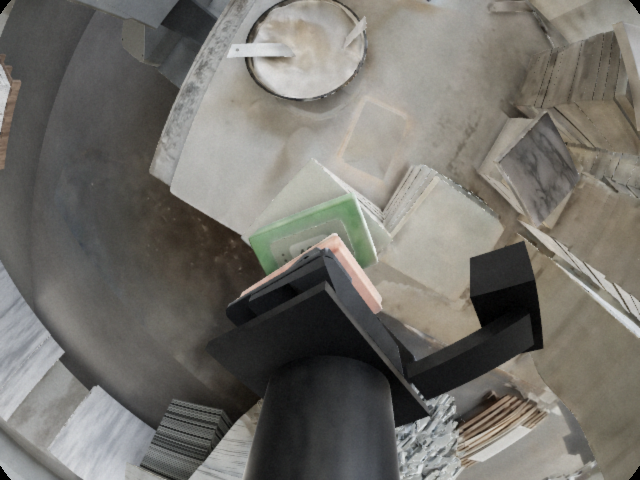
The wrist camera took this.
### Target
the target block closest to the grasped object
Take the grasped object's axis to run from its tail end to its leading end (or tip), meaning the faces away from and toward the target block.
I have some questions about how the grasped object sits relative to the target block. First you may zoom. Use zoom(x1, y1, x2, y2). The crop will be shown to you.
zoom(160, 120, 440, 400)
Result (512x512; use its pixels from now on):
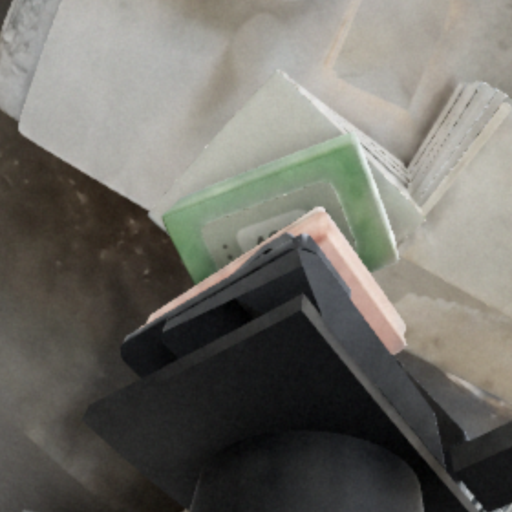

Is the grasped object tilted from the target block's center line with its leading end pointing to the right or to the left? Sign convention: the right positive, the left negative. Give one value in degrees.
-6

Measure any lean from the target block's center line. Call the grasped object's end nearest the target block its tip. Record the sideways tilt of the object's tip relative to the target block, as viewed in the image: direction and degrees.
Left, 6°

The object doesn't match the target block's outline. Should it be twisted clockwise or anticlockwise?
clockwise

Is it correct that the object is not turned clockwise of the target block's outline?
Yes

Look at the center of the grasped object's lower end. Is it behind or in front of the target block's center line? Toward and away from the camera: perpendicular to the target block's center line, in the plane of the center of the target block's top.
behind

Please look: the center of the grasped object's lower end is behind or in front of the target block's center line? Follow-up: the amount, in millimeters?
32.0 mm behind
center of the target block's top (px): (277, 240)
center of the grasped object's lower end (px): (270, 314)
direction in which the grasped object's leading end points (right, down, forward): [0.00, -0.35, 0.94]
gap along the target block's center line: 8.3 mm
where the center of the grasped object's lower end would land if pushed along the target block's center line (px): (272, 305)
